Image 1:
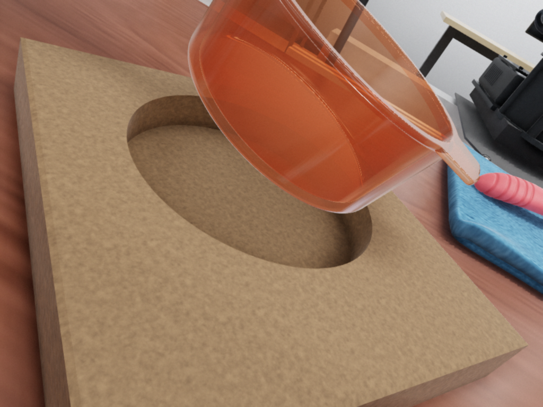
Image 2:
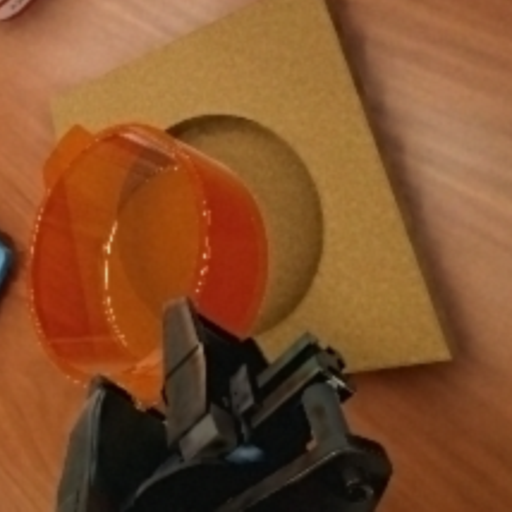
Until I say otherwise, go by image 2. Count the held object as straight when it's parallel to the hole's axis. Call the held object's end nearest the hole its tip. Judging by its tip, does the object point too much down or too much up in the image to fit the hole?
down

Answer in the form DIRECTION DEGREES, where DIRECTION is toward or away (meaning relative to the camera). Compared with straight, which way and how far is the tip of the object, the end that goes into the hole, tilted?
toward 12.6

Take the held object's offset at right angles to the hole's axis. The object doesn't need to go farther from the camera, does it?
No, it doesn't.

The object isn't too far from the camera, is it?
Yes, it is.

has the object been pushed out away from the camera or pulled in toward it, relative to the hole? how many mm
pushed out away from the camera, 7.0 mm

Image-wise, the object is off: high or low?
Low

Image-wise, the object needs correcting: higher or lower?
Higher
